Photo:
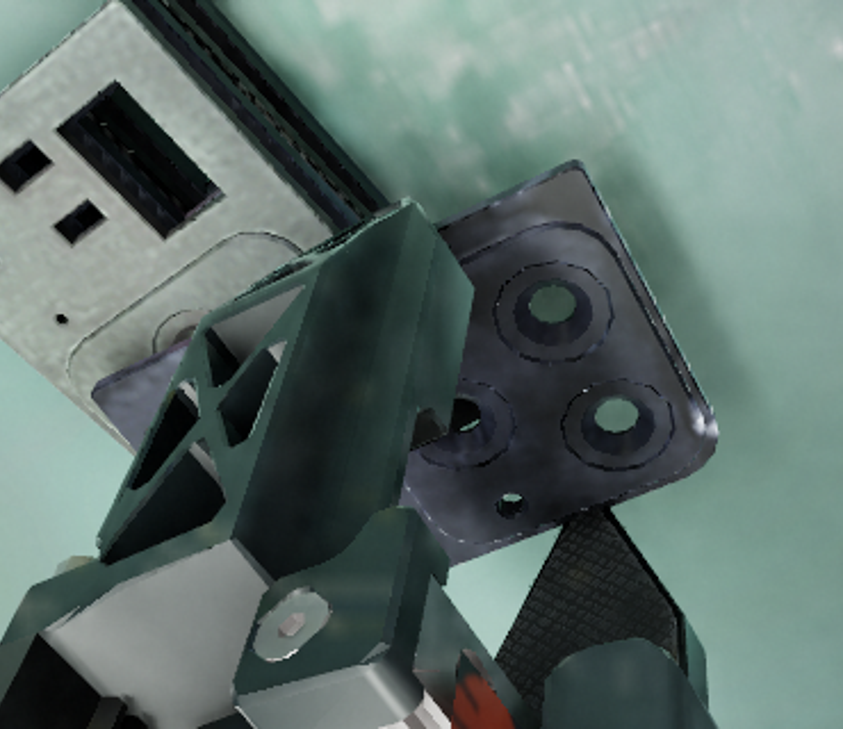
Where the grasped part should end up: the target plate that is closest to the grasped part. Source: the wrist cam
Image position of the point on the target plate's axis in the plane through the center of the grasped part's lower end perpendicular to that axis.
(243, 418)
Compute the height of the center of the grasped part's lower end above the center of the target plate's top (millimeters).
4 mm
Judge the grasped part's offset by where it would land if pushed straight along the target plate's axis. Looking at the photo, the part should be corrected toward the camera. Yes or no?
No
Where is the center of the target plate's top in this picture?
(249, 400)
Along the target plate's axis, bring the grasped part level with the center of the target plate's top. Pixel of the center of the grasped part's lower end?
(419, 399)
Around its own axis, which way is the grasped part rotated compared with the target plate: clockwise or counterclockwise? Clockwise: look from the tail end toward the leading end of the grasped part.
clockwise
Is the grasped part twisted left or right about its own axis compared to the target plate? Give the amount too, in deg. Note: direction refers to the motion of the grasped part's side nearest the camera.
right, 9°
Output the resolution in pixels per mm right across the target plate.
7.0
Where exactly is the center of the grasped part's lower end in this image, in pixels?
(415, 417)
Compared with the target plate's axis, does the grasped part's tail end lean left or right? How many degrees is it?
right, 1°
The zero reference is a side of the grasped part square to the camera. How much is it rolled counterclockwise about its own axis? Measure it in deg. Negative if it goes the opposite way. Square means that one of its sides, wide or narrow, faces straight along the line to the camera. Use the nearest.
+35
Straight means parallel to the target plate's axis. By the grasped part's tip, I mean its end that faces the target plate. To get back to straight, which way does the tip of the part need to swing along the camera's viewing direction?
Toward the camera
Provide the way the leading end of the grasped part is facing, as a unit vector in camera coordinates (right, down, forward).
[0.02, -0.55, 0.84]
